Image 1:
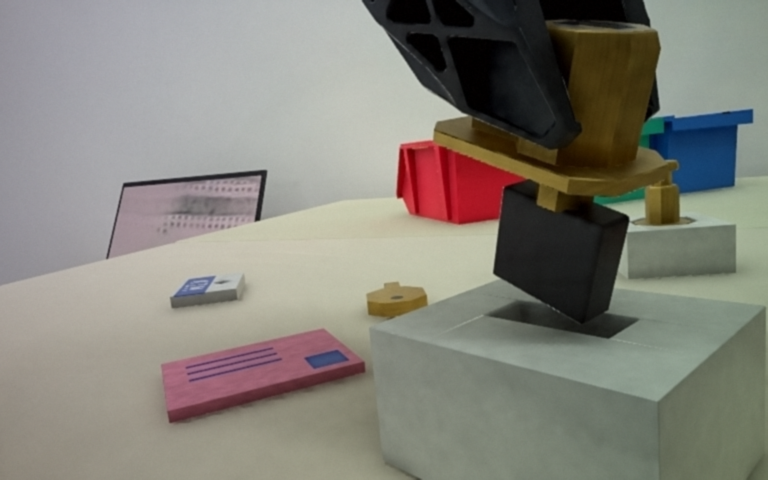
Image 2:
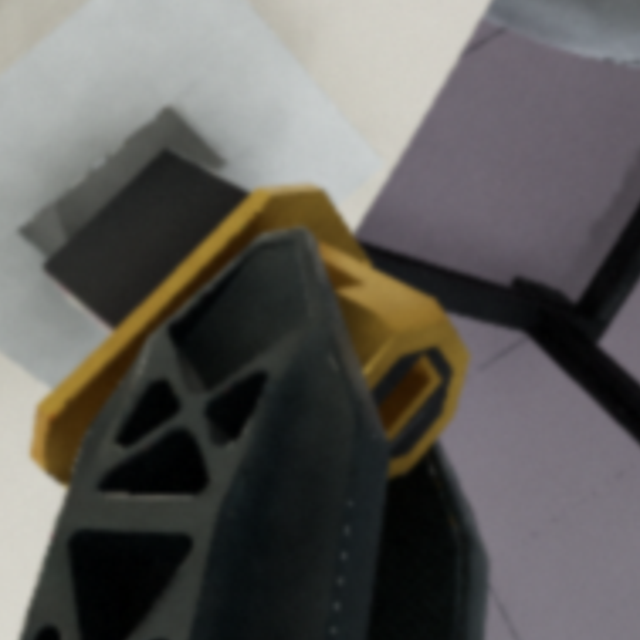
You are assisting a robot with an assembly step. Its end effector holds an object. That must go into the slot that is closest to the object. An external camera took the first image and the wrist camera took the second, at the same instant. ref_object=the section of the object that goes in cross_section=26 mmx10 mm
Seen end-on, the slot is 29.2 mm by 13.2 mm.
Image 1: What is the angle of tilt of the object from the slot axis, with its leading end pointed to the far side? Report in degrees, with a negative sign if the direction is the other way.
16
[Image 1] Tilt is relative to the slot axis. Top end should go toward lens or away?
away
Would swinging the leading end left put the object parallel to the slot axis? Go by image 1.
No
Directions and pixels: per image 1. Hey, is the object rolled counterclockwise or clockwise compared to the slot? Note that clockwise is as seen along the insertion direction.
Clockwise
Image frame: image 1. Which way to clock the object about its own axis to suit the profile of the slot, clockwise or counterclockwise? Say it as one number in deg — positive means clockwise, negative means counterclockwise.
-7
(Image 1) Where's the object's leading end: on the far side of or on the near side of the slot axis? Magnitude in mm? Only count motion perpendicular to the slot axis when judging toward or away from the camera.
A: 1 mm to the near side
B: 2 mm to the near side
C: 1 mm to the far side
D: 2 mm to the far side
D
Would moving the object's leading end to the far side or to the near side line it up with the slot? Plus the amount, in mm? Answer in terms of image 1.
2 mm to the near side
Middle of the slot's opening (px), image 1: x=557, y=316
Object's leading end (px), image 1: x=546, y=292
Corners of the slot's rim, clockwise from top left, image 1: x=484, y=315, x=518, y=300, x=638, y=318, x=608, y=337
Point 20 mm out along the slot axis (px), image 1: x=553, y=228
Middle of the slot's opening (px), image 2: x=125, y=197
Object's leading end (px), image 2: x=118, y=224
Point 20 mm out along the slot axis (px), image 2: x=161, y=269
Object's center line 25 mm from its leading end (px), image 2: x=222, y=294
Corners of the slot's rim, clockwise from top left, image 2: x=19, y=231, x=173, y=103, x=228, y=161, x=81, y=283
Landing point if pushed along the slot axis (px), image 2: x=110, y=207
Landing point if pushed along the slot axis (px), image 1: x=547, y=314
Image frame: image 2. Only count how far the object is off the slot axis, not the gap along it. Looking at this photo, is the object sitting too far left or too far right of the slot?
It's sitting too far left.
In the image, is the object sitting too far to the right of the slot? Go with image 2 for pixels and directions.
No
